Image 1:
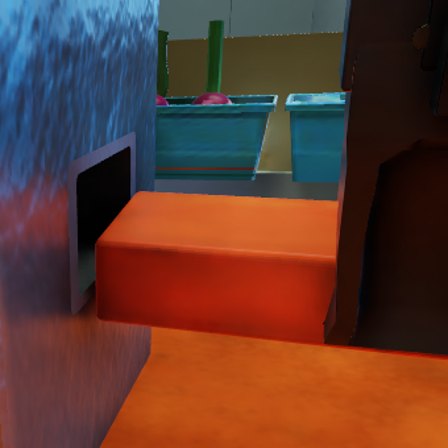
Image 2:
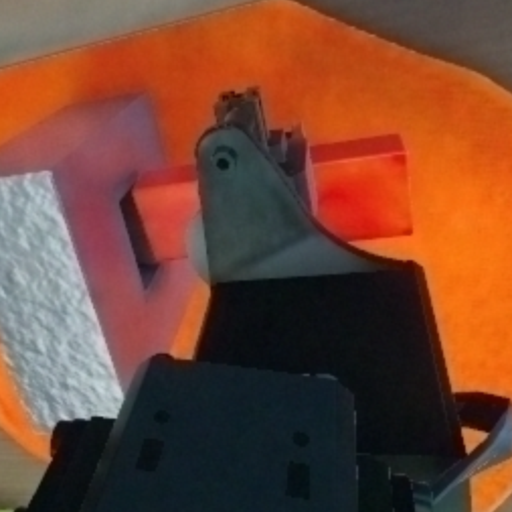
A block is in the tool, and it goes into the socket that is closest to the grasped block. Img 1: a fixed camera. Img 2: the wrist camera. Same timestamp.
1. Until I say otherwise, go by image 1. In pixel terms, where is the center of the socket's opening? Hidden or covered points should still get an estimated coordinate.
(107, 214)
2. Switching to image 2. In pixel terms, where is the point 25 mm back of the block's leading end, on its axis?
(216, 208)
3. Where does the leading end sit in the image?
(147, 216)
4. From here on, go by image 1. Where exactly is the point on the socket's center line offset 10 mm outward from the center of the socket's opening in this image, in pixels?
(165, 216)
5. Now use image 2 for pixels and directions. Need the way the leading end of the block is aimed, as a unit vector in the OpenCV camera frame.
[-0.95, 0.13, 0.27]
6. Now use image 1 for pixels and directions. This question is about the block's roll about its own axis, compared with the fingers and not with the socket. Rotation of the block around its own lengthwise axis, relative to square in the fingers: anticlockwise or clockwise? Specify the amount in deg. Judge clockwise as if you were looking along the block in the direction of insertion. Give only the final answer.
0 degrees
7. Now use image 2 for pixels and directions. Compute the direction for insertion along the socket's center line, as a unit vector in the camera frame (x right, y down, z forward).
[-0.95, 0.11, 0.30]
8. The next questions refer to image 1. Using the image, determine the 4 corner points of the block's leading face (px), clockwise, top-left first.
(135, 189), (134, 260), (93, 322), (92, 240)
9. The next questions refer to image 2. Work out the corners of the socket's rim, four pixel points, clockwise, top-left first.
(137, 179), (160, 263), (145, 292), (118, 202)
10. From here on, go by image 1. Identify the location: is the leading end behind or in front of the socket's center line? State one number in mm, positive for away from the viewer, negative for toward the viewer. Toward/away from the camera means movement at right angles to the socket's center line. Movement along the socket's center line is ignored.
5
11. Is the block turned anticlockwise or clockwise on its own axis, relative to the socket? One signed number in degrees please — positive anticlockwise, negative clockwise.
5
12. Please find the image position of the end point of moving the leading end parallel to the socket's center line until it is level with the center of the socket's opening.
(112, 251)
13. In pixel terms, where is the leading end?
(116, 251)
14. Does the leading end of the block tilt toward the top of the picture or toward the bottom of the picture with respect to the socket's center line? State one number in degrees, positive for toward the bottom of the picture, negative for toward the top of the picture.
-1
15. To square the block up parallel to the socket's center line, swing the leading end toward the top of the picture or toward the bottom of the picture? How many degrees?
down, 1 degree
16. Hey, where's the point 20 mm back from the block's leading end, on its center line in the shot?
(229, 260)
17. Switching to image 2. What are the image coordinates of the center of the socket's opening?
(141, 235)
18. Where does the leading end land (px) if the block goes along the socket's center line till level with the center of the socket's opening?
(145, 217)
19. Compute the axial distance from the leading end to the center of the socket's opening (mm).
1 mm
